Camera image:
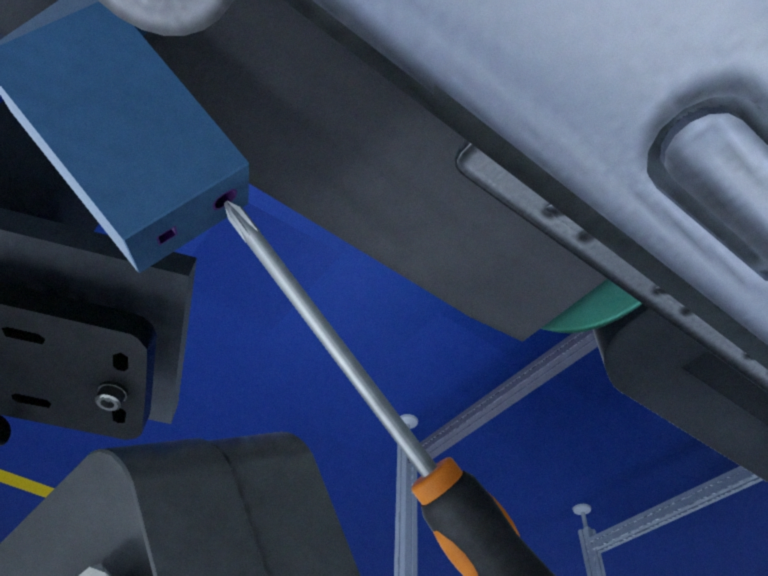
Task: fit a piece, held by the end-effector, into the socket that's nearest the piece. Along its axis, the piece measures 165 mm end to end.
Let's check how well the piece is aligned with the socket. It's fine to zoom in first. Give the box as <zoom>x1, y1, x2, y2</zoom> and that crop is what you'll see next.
<zoom>170, 180, 290, 300</zoom>
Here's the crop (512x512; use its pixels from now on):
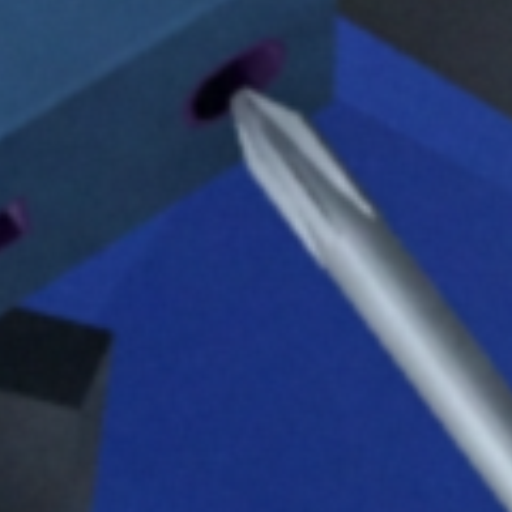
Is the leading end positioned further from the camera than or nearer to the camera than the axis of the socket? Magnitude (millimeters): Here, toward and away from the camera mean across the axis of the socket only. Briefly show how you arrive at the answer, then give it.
Leading end at (242, 94), socket at (234, 83)
Gap along the axis ≈ 1.0 mm
Pushed straight in, it lands at (231, 80)
Its miss has a component of 4.5 px nearer to the camera
Scale that way ≈ 6.73 px/mm
Offset = 4.5 / 6.73 = 0.7 mm
Final answer: 0.7 mm nearer
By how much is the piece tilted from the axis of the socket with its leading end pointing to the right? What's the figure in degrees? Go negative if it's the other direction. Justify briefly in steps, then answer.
Leading end at (242, 94)
20 mm back along its center line: (447, 366)
If it were straight, that would be at (461, 359)
The difference has a component of 15.4 px to the left
At about 17.99 px/mm, that's 15.4 / 17.99 = 0.9 mm
Its back end leans asin(0.9 / 20) = 3° that way, so its leading end points to the right
Final answer: 3
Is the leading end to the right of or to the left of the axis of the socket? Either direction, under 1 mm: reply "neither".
neither
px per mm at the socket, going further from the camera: 6.7
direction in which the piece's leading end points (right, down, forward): [-0.61, -0.78, 0.15]
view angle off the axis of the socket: 68°
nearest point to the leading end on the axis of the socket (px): (245, 97)
